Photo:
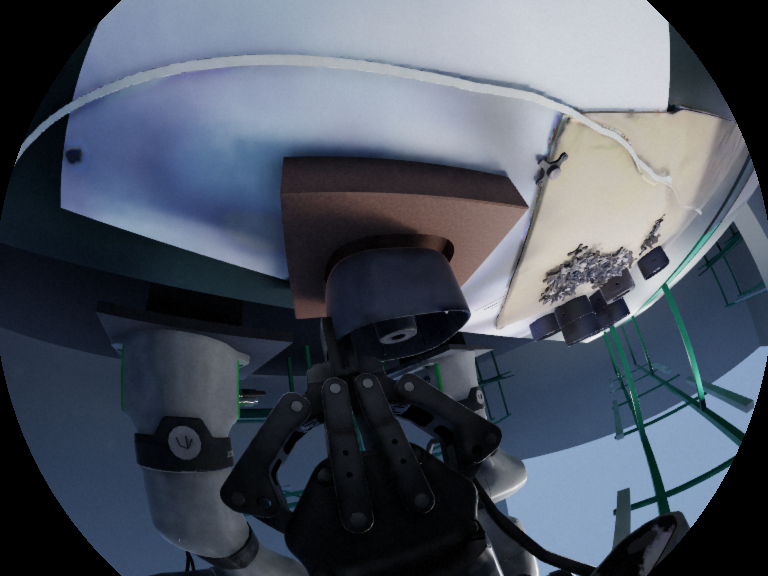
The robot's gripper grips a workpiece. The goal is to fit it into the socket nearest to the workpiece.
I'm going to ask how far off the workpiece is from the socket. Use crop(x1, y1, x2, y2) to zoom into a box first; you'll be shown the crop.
crop(260, 150, 510, 400)
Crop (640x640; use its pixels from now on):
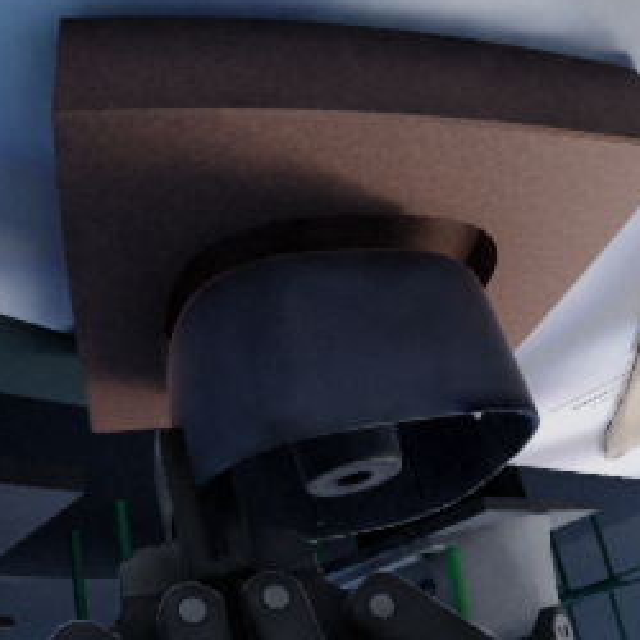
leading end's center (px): (316, 336)
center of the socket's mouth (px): (327, 320)
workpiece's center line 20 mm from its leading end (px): (334, 404)
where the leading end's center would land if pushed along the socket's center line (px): (313, 323)

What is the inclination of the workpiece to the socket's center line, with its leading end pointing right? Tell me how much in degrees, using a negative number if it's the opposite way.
-1

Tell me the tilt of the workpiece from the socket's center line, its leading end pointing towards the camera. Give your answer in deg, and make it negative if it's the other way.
-1

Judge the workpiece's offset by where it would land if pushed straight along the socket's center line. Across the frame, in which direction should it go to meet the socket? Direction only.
right

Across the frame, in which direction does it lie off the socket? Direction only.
left
